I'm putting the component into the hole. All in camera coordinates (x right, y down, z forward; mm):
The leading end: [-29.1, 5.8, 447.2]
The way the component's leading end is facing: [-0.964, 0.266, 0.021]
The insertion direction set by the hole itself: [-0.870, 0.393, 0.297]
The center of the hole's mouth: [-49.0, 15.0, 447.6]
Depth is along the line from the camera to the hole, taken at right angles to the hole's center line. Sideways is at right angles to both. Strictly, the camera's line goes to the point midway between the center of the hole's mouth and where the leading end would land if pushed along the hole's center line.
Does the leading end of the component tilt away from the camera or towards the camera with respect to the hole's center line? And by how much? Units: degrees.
16 deg towards

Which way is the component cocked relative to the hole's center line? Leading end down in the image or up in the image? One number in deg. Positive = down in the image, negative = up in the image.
-9

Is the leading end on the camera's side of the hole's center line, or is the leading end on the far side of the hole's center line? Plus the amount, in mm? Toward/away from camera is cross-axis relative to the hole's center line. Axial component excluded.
6 mm to the far side

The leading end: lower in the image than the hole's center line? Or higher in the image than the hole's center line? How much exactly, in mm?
0 mm
